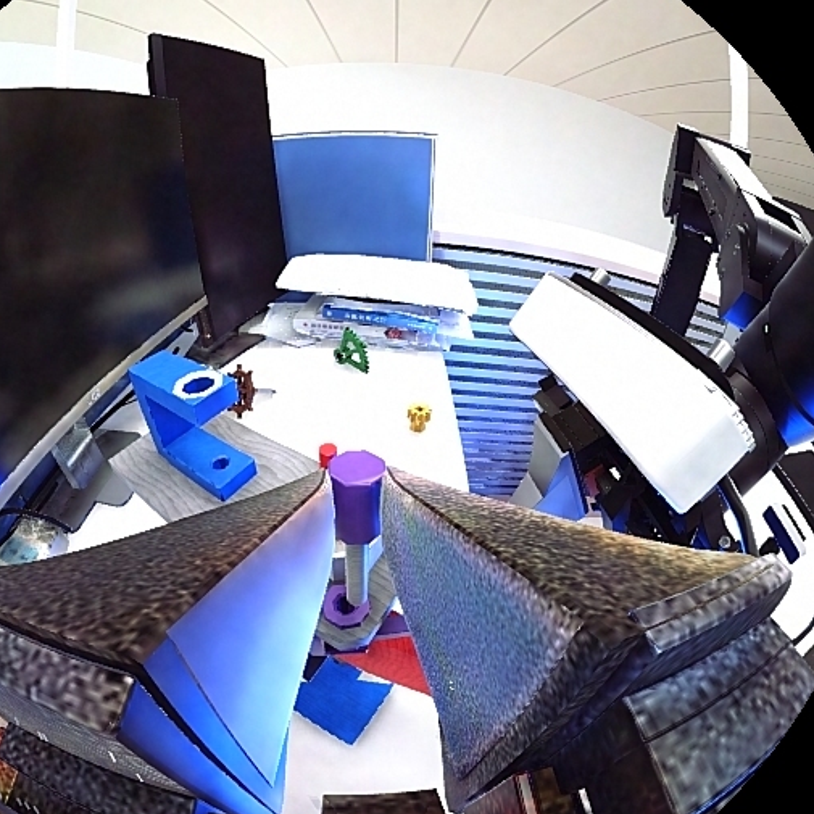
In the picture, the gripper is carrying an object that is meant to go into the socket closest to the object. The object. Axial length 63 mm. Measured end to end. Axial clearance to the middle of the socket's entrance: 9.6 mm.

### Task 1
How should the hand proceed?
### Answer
Swing the object's upper end 5 deg to the near side, pivoting on its bottom. Move the object 3.9 mm left and 3.6 mm to the far side. Then guide it straight in.
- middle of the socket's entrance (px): (346, 603)
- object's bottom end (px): (356, 601)
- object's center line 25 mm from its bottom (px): (357, 561)
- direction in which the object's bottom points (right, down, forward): [0.02, 0.84, 0.54]
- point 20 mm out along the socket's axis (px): (345, 579)
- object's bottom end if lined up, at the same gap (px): (345, 593)
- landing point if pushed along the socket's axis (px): (356, 612)
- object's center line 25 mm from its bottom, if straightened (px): (357, 567)
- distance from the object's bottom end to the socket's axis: 5.3 mm
